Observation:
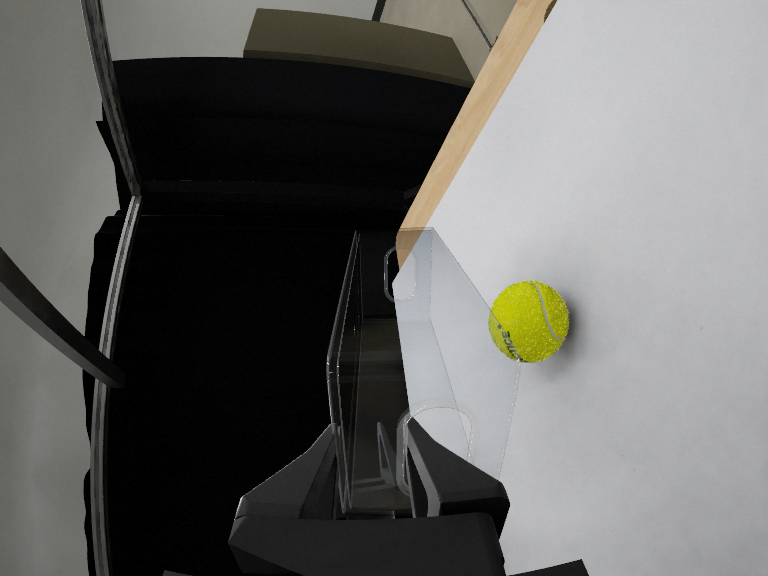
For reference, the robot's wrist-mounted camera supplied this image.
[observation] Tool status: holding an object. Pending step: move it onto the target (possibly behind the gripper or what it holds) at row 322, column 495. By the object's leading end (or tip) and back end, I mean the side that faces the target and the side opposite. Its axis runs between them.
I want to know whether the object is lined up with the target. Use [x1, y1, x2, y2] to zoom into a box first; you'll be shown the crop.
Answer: [220, 126, 670, 576]
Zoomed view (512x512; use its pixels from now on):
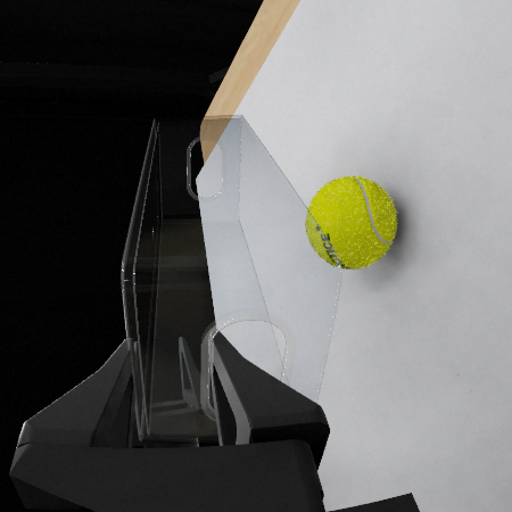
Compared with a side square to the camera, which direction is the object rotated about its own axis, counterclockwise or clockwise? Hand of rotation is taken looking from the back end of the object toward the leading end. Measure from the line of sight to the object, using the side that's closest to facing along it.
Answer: clockwise
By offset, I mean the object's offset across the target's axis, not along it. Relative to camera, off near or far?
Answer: Near
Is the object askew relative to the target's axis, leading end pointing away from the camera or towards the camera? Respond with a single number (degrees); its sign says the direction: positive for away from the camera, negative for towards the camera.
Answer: -16
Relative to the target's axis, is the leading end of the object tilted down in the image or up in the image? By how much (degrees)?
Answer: 0°
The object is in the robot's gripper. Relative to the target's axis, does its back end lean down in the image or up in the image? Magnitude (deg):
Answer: 0°
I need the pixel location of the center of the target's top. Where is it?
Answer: (313, 223)
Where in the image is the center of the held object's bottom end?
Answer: (267, 230)
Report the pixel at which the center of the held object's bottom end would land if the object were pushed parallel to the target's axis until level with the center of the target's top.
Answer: (322, 228)
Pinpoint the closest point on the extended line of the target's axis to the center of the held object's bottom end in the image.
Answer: (259, 224)
